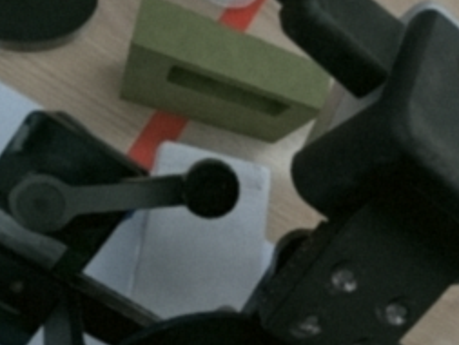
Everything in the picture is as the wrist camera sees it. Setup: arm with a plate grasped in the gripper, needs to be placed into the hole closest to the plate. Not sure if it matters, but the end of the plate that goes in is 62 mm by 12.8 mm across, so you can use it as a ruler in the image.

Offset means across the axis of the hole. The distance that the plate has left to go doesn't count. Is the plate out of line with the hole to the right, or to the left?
left
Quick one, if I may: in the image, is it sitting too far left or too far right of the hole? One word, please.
left
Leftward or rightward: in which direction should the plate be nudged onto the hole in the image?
Rightward
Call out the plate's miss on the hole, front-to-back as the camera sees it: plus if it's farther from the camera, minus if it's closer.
+10.9 mm
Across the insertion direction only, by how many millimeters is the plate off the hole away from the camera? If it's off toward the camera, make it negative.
+10.9 mm
